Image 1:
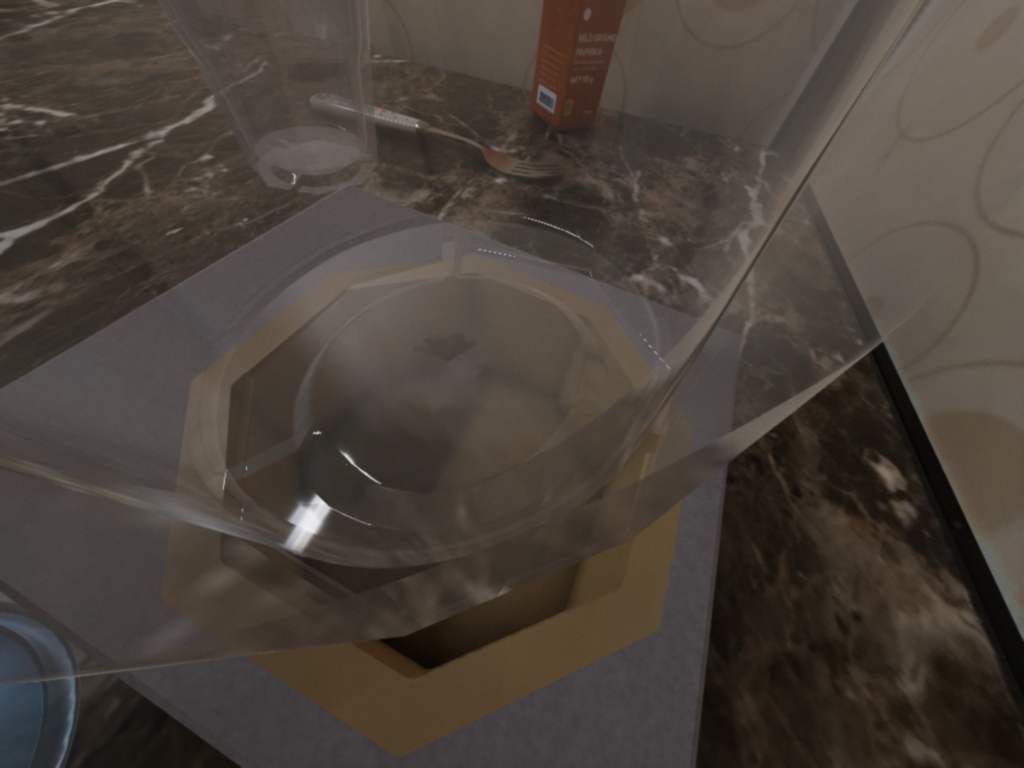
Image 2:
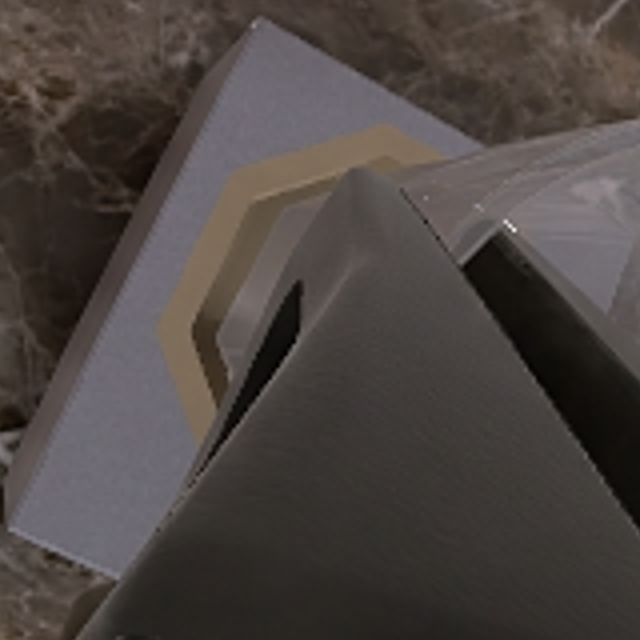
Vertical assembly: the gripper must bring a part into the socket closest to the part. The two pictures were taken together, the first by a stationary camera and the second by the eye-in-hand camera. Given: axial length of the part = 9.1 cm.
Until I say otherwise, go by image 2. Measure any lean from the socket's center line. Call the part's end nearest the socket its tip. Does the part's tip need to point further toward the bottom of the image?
Yes
